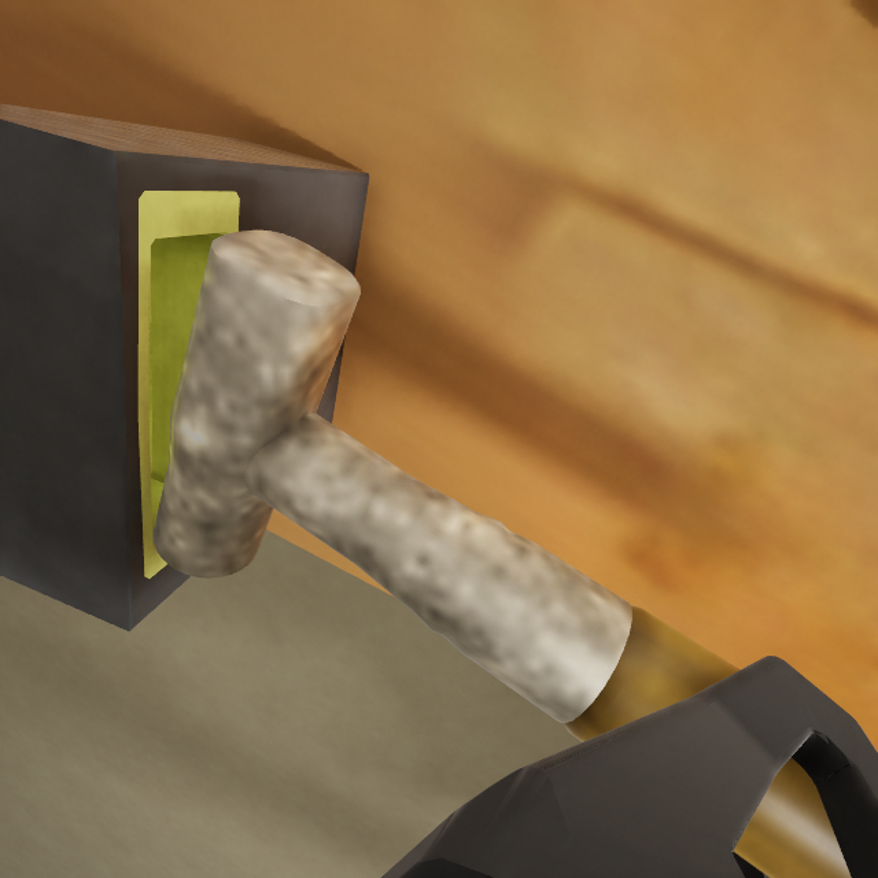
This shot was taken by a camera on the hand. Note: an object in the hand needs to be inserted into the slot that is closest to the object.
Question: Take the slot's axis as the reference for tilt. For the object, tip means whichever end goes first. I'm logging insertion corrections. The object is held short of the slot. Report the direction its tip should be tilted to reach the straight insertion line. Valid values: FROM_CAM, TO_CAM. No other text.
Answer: FROM_CAM

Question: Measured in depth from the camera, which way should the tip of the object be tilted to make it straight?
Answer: Away from the camera

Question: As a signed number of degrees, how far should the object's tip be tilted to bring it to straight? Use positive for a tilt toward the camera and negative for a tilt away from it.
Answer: -4°

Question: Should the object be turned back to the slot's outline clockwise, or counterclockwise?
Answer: clockwise

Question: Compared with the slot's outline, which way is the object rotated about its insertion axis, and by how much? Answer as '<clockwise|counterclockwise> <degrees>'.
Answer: counterclockwise 3

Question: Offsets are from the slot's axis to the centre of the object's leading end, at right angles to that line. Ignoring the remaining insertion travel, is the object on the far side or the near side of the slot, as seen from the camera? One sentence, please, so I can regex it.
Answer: It is on the near side.

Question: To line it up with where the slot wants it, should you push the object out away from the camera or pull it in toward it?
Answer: Push out

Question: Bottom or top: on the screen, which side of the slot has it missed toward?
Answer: top

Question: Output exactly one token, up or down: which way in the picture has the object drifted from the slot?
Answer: up

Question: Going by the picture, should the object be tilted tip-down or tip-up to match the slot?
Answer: tip-down
